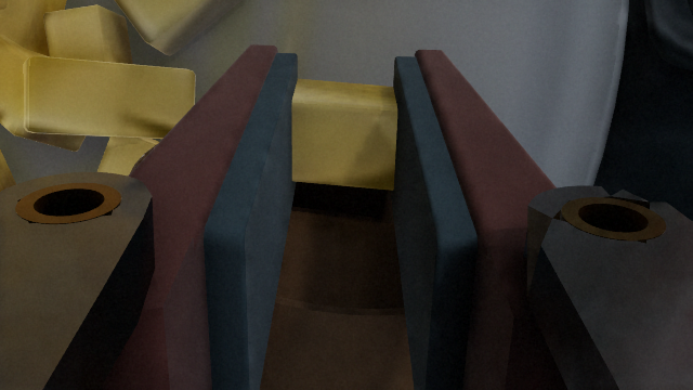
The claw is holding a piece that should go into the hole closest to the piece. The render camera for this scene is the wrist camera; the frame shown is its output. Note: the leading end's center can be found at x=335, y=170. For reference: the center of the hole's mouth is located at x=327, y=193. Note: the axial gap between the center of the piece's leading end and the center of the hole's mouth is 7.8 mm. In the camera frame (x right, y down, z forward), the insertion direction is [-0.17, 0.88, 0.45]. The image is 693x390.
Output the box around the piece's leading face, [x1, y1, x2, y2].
[261, 150, 402, 193]
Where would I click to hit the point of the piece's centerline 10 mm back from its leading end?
x=339, y=105
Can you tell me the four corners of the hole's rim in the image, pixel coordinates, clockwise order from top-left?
x=265, y=165, x=388, y=182, x=395, y=224, x=259, y=206
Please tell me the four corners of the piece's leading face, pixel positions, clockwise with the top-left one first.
x=276, y=150, x=402, y=161, x=401, y=193, x=261, y=181
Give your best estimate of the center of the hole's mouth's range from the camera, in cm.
12.0 cm
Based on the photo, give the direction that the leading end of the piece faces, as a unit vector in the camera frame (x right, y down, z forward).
[-0.07, 0.92, 0.39]
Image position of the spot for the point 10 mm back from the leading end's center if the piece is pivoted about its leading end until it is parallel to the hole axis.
x=346, y=107
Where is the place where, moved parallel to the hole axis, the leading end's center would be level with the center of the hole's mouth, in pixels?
x=327, y=216
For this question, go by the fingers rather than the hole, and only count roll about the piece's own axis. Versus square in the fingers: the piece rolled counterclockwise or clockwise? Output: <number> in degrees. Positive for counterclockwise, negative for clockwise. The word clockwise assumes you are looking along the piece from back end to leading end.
-4
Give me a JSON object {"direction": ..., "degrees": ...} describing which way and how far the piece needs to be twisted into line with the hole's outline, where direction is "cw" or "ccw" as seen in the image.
{"direction": "ccw", "degrees": 6}
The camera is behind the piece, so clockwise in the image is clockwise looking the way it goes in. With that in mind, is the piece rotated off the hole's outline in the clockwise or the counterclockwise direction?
It's rotated off in the clockwise direction.
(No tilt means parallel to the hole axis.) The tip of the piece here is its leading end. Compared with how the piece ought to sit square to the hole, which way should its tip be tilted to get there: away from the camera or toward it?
Away from the camera
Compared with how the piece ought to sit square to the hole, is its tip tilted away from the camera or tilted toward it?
Toward it
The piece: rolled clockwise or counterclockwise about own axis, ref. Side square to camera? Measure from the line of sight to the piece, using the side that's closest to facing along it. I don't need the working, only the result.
Clockwise
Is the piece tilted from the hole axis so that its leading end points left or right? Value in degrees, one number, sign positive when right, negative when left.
6
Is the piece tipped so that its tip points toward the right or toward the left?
Its tip points toward the right.
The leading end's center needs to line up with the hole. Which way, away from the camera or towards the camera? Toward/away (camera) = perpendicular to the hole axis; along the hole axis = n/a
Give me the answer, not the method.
Away
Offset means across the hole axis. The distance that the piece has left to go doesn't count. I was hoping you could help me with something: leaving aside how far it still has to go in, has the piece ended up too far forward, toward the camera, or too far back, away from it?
forward
